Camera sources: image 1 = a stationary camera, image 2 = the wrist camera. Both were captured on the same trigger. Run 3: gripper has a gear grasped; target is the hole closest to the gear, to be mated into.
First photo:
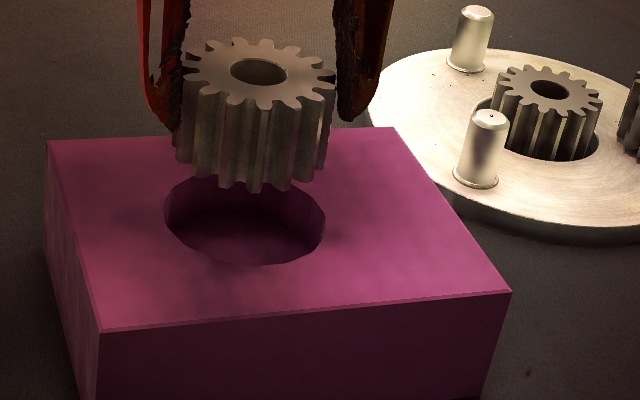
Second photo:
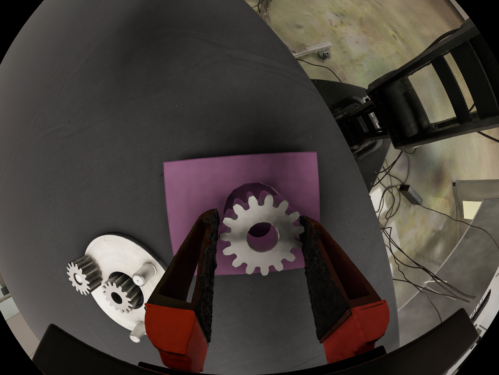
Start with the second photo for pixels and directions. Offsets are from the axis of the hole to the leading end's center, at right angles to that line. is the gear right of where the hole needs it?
yes
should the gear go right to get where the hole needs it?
no
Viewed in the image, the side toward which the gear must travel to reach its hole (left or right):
Left
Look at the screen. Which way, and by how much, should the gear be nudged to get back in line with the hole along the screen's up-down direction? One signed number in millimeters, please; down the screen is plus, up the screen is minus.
-2 mm
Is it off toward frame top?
No
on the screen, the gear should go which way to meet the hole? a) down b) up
b
